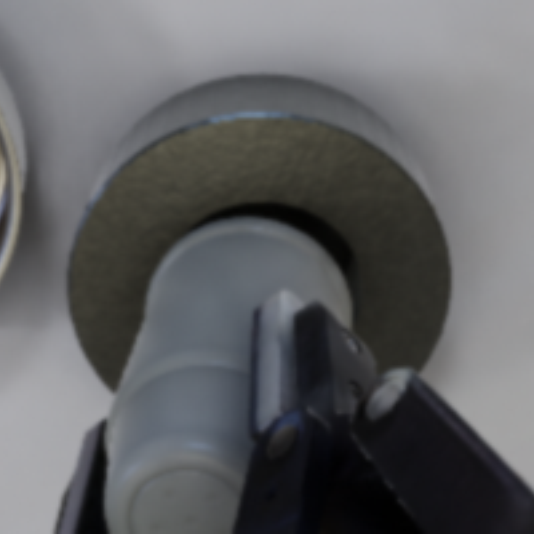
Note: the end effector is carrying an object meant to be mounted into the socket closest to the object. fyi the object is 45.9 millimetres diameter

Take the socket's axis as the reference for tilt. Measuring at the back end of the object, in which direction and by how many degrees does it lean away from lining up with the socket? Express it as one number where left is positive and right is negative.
+6.4°
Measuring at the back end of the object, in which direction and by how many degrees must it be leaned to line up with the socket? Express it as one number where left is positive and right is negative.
-6.4°
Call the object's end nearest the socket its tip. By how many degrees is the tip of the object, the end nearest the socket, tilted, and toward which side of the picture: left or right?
6.4° to the right
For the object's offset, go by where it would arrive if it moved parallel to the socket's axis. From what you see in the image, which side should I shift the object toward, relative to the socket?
The right
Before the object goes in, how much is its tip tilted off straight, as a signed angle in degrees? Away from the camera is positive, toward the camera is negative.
+2.9°
